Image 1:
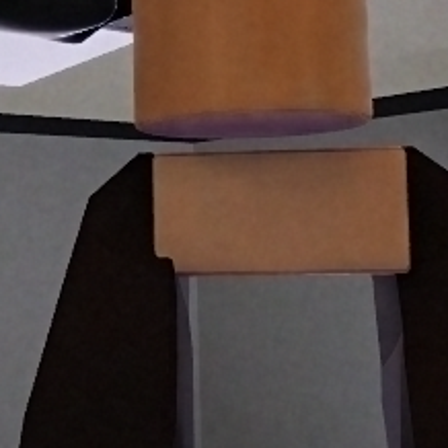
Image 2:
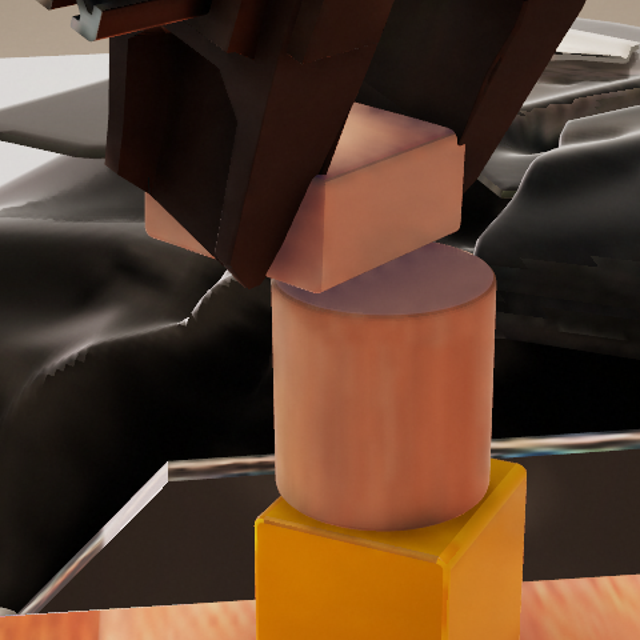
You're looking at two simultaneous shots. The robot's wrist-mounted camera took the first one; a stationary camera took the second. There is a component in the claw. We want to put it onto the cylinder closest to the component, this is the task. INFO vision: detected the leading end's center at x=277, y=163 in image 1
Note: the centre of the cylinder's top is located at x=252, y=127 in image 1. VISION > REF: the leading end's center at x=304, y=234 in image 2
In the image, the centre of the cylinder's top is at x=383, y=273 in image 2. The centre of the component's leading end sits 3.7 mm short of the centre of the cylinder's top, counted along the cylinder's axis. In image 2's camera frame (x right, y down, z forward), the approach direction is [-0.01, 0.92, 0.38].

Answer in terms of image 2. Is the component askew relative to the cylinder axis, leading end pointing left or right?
Left
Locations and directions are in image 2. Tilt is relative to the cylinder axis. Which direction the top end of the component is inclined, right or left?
It is inclined to the right.
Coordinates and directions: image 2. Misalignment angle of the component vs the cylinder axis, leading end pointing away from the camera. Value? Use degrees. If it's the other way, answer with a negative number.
1
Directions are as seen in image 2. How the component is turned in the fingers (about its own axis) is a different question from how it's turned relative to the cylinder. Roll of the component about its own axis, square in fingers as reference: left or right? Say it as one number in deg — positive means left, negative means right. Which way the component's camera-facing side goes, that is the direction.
-2
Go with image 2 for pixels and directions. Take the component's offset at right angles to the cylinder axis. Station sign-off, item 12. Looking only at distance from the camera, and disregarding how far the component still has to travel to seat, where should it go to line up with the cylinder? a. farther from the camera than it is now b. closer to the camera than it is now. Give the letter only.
b
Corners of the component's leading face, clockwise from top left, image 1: x=150, y=152, x=406, y=144, x=379, y=171, x=179, y=176
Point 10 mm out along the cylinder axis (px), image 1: x=255, y=209
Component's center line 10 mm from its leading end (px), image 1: x=279, y=238
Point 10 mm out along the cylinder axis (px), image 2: x=384, y=199
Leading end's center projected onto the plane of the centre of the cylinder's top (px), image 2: x=304, y=261
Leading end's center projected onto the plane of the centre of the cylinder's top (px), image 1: x=276, y=135
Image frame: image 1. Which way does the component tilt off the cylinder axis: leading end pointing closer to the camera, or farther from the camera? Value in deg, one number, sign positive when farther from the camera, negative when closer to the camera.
3
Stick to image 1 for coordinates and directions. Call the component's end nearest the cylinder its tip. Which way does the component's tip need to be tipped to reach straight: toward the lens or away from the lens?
Toward the lens, by 3°.
